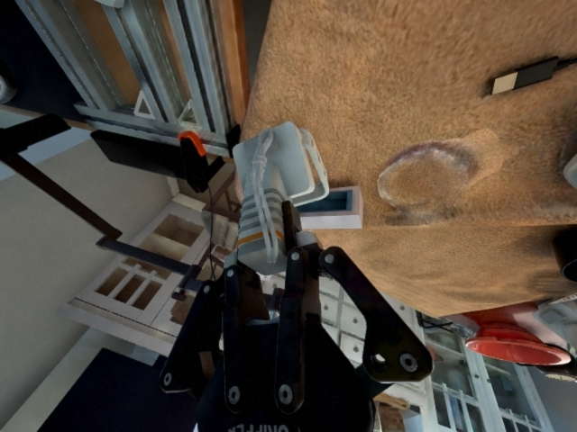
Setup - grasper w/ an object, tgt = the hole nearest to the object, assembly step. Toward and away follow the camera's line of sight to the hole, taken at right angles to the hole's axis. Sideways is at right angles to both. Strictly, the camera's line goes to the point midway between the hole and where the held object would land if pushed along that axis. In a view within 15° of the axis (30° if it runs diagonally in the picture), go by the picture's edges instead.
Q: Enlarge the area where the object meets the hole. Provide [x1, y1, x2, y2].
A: [200, 110, 360, 270]
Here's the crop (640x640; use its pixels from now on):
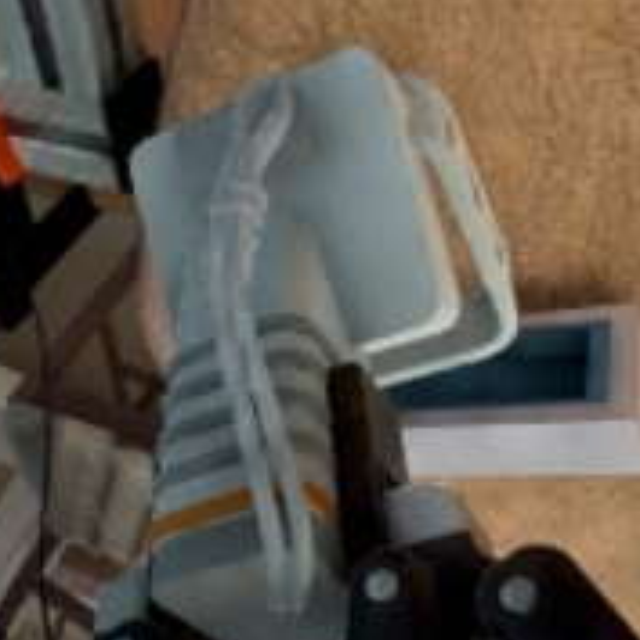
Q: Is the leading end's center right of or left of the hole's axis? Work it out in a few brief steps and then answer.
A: Leading end at [401, 351], hole at [467, 369]
Gap along the axis ≈ 26.1 mm
Pushed straight in, it lands at [430, 393]
Its miss has a component of 44.6 px left
Scale that way ≈ 3.06 px/mm
Offset = 44.6 / 3.06 = 14.6 mm
Final answer: left
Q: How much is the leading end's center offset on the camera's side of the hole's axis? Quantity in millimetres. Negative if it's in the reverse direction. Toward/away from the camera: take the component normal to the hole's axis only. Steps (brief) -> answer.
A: Leading end at [401, 351], hole at [467, 369]
Gap along the axis ≈ 26.1 mm
Pushed straight in, it lands at [430, 393]
Its miss has a component of 1.7 px towards the camera
Scale that way ≈ 2.42 px/mm
Offset = 1.7 / 2.42 = 0.7 mm
Final answer: 0.7
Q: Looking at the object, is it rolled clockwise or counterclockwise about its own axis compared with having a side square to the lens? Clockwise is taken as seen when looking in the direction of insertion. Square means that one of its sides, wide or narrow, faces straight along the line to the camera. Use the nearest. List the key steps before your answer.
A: Across its leading end, its midline runs from [312, 377] to [499, 322]
Square to the camera, that would run from [316, 402] to [489, 298]
So it's rolled about 21° clockwise
Final answer: clockwise
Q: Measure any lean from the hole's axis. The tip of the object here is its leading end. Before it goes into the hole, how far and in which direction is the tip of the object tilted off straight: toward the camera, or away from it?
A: 7° toward the camera
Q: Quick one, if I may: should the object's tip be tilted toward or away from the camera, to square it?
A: Away
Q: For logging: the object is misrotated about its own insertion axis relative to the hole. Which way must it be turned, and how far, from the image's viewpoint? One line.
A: clockwise 13 degrees
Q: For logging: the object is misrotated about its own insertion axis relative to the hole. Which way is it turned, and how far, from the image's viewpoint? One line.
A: counterclockwise 13 degrees
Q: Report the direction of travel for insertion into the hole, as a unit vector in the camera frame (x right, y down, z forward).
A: [0.41, 0.47, 0.78]
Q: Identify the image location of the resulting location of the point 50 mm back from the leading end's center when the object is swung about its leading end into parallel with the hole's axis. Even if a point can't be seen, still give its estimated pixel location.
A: [330, 243]
